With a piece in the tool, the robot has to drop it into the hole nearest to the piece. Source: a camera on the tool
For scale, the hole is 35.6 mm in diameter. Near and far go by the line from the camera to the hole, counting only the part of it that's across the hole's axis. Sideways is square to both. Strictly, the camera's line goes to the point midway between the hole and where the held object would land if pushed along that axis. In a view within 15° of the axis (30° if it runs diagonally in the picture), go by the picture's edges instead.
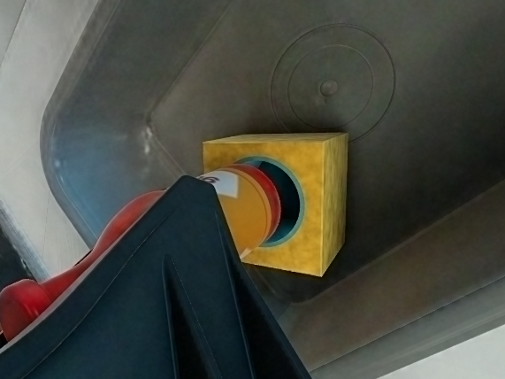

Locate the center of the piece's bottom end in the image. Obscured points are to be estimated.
[243, 203]
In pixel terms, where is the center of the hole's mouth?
[257, 202]
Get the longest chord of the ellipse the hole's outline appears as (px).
85 px
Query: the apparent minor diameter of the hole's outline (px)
77 px
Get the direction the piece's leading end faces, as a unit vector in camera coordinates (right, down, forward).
[0.62, -0.23, 0.75]
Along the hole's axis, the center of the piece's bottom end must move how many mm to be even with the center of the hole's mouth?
7.4 mm
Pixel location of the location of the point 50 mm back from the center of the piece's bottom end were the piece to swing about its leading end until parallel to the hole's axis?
[174, 240]
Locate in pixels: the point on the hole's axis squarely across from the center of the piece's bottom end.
[250, 206]
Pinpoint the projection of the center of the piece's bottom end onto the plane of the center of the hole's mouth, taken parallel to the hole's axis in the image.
[250, 199]
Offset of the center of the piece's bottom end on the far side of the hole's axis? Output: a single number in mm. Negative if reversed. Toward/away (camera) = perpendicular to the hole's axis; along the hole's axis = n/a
2.2
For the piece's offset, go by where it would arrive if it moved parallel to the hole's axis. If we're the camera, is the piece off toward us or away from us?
away from us
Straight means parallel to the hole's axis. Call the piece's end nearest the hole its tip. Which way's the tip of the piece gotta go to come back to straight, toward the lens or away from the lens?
Away
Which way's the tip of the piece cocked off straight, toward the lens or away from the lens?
Toward
